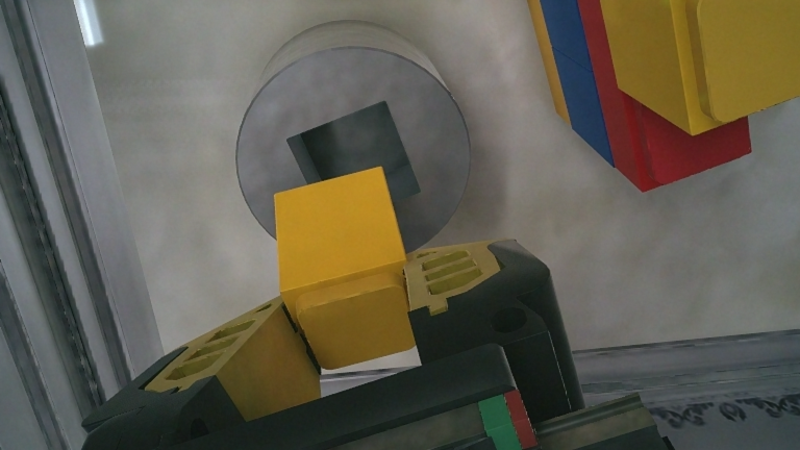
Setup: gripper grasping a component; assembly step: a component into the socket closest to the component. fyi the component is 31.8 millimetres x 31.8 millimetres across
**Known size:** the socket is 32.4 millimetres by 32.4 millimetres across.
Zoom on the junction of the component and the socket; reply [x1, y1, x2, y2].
[150, 0, 560, 410]
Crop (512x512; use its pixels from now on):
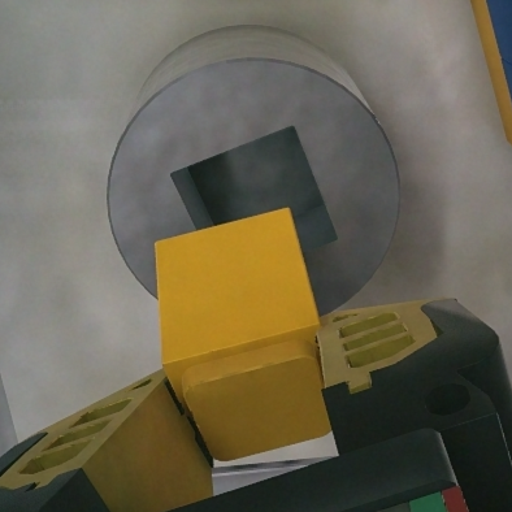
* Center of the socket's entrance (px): (256, 207)
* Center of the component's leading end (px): (238, 274)
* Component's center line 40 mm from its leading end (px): (260, 400)
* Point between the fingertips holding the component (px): (258, 360)
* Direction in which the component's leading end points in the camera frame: [-0.18, -0.66, 0.73]
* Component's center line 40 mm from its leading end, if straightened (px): (241, 362)
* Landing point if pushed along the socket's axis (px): (237, 251)

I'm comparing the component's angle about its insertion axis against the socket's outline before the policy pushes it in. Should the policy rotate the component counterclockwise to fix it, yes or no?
Yes.

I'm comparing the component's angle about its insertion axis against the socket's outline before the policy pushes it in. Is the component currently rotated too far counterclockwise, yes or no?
No.

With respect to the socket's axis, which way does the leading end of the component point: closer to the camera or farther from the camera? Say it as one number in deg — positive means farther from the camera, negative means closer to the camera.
-15

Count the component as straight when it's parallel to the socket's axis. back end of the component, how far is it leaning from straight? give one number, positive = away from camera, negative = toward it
+15°

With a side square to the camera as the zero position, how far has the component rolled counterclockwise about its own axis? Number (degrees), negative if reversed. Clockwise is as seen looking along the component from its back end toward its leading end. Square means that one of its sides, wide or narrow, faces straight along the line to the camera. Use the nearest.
+7

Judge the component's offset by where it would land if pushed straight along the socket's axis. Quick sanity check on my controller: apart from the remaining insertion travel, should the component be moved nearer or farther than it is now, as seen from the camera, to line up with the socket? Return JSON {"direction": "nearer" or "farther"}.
{"direction": "nearer"}

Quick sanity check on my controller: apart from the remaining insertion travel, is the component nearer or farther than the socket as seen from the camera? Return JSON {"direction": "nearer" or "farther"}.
{"direction": "farther"}

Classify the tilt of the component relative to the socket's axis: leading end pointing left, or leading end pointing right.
Left

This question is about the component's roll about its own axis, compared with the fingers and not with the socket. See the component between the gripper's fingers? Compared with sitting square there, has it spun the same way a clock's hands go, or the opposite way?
It has spun the same way as a clock's hands, by 7°.

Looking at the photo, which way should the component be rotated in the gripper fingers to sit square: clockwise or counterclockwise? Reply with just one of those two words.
counterclockwise
